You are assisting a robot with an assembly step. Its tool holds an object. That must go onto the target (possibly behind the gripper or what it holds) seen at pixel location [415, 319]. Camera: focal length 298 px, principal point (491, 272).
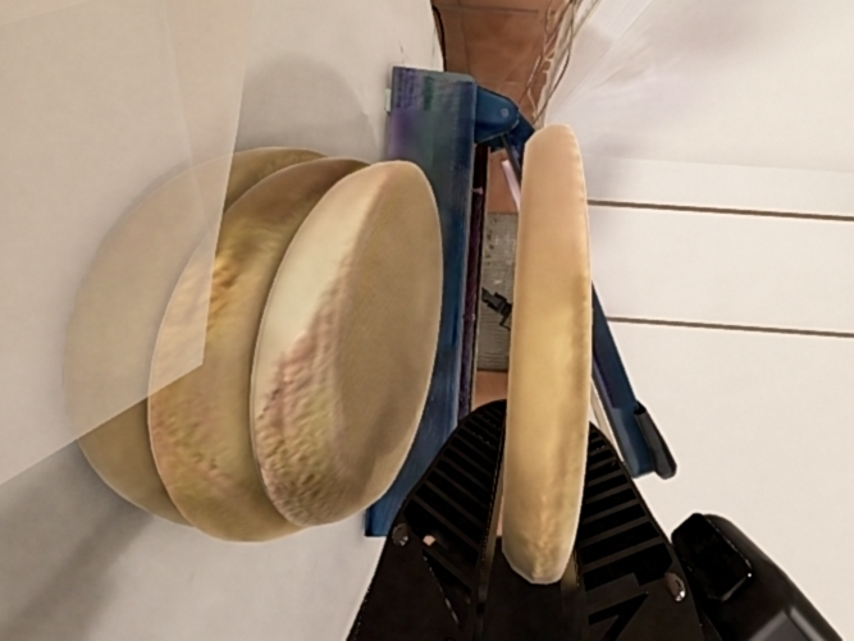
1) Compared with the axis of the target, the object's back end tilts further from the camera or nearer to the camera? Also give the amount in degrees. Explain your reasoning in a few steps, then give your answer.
If it were straight, the object would be seen about 95° from end-on
It's seen about 89° from end-on
Its back end leans 95 - 89 = 6° nearer to the camera, so its leading end points further from the camera
Final answer: 6 deg nearer
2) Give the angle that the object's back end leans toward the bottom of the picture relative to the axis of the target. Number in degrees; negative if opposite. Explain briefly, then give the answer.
Leading end at (517, 323)
10 mm back along its center line: (540, 325)
If it were straight, that would be at (540, 325)
The difference has a component of 0.1 px toward the bottom of the picture
At about 2.36 px/mm, that's 0.1 / 2.36 = 0.0 mm
Its back end leans asin(0.0 / 10) = 0° that way
Final answer: 0
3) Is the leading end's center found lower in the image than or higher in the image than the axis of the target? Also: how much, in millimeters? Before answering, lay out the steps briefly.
Leading end at (517, 323), target at (415, 319)
Gap along the axis ≈ 48.6 mm
Pushed straight on, it lands at (405, 315)
Its miss has a component of 2.5 px toward the top of the picture
Scale that way ≈ 2.19 px/mm
Offset = 2.5 / 2.19 = 1.1 mm
Final answer: 1.1 mm higher
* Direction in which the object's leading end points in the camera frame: [-0.99, -0.05, 0.11]
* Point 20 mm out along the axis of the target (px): (456, 321)
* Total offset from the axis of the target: 18.5 mm
